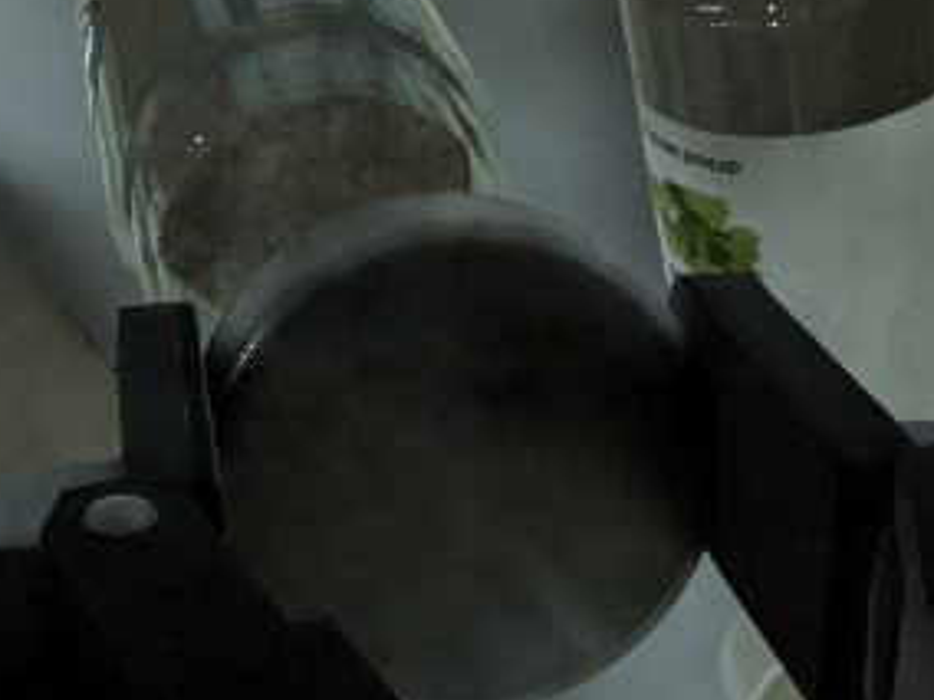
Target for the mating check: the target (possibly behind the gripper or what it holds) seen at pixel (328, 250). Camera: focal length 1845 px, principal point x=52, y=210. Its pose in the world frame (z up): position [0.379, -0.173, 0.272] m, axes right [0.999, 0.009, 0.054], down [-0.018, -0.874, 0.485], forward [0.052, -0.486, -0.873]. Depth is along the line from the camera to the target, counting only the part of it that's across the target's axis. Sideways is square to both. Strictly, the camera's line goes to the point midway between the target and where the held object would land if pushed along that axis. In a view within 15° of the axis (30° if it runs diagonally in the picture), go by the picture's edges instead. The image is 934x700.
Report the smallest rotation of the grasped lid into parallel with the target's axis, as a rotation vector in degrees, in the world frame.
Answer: [19, 4, 0]

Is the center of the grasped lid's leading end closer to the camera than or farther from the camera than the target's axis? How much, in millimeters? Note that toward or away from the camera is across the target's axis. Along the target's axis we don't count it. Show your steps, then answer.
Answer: Leading end at x=433, y=431, target at x=328, y=250
Gap along the axis ≈ 26.4 mm
Pushed straight on, it lands at x=374, y=281
Its miss has a component of 44.6 px farther from the camera
Scale that way ≈ 8.13 px/mm
Offset = 44.6 / 8.13 = 5.5 mm
Final answer: farther, 5.5 mm

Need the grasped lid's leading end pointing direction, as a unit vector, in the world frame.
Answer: [0.06, -0.32, -0.95]

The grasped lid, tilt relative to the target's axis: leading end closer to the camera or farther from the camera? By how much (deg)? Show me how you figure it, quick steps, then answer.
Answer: If it were straight, the grasped lid would be seen about 39° from end-on
It's seen about 20° from end-on
Its back end leans 39 - 20 = 19° closer to the camera, so its leading end points farther from the camera
Final answer: farther, 19°

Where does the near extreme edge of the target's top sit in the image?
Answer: x=267, y=93

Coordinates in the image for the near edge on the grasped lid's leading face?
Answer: x=344, y=209

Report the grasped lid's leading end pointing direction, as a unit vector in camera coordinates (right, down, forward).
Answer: [0.01, -0.18, 0.98]

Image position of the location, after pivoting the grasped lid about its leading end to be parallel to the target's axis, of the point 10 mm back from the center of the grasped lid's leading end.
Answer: x=460, y=499

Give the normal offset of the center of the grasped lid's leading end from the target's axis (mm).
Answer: 6.4 mm
